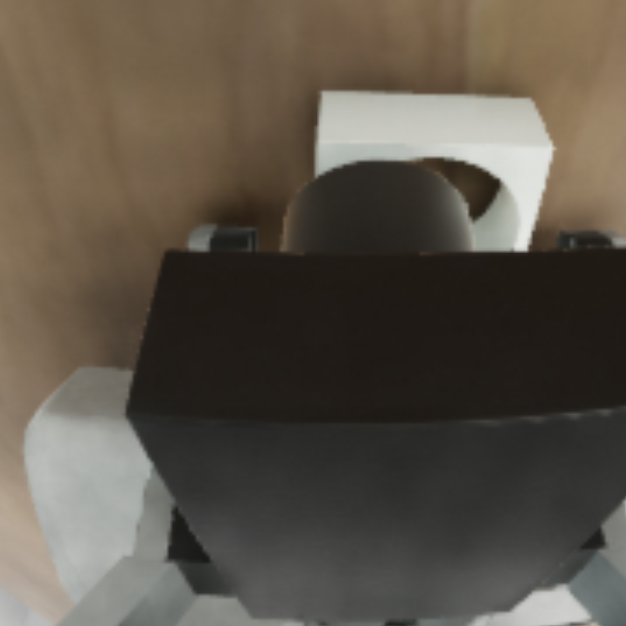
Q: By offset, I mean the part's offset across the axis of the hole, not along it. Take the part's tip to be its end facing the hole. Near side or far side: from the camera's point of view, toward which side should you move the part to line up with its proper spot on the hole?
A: Far side

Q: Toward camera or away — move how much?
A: 11.5 mm away from the camera.

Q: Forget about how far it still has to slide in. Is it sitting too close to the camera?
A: Yes

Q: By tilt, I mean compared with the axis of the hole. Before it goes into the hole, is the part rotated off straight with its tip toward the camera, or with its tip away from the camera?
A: It's rotated with its tip toward the camera.

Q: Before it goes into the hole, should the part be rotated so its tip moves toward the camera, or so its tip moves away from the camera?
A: It should be rotated so its tip moves away from the camera.

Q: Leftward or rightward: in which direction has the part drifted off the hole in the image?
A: Leftward
